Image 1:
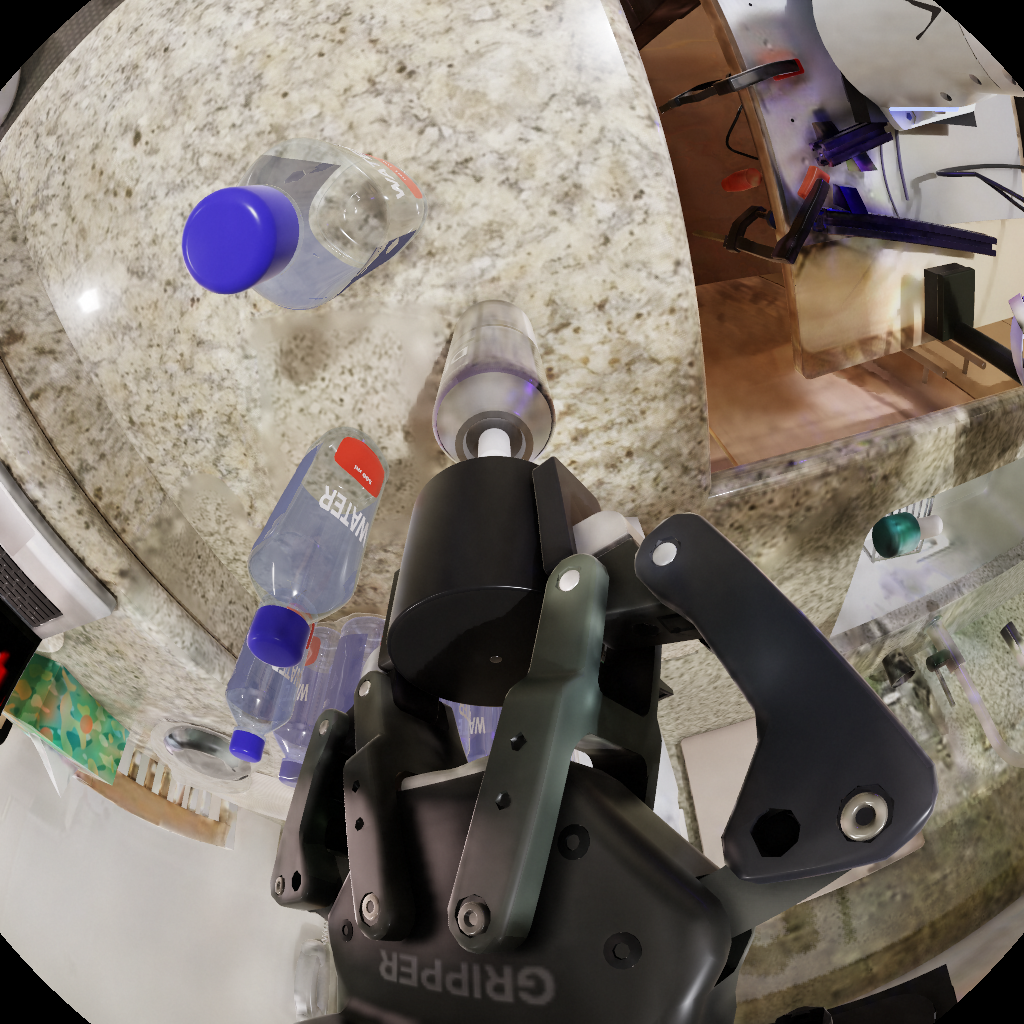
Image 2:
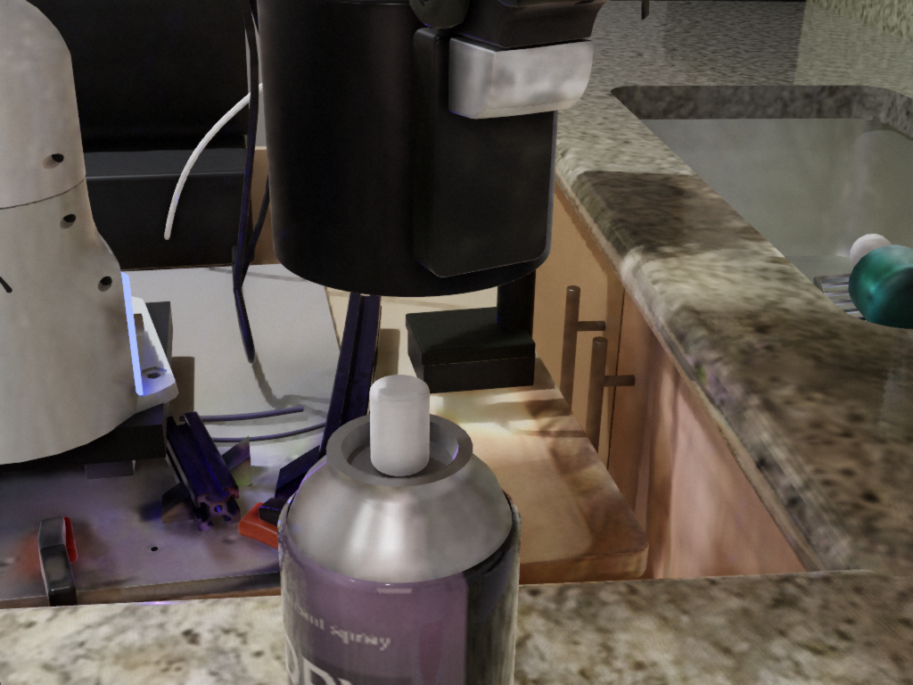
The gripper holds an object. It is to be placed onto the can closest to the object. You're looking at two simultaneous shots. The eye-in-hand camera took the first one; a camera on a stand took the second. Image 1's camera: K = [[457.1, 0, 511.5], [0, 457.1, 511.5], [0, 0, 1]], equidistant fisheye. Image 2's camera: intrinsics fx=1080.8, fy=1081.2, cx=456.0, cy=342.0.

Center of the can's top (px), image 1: [494, 465]
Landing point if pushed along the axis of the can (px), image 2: [412, 386]
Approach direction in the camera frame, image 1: [-0.04, -0.63, 0.78]

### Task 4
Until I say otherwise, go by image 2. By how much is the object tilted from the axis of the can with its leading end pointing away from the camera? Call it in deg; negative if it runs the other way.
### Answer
0
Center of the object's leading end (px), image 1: [495, 527]
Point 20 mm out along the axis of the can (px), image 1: [494, 500]
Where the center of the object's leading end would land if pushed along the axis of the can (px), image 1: [495, 471]
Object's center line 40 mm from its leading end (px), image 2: [412, 22]
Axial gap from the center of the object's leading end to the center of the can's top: 30.4 mm
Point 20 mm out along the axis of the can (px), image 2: [399, 293]
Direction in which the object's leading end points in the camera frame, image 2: [-0.02, 0.90, 0.44]

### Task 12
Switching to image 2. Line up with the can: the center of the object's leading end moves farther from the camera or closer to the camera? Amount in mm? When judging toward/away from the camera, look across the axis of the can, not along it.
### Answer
Farther, 0.4 mm
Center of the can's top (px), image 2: [399, 385]
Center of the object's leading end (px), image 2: [412, 242]
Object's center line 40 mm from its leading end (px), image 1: [496, 634]

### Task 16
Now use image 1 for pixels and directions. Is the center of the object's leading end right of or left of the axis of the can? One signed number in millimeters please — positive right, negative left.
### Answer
+0.2

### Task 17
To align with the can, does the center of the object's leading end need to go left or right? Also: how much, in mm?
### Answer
Left, 0.2 mm
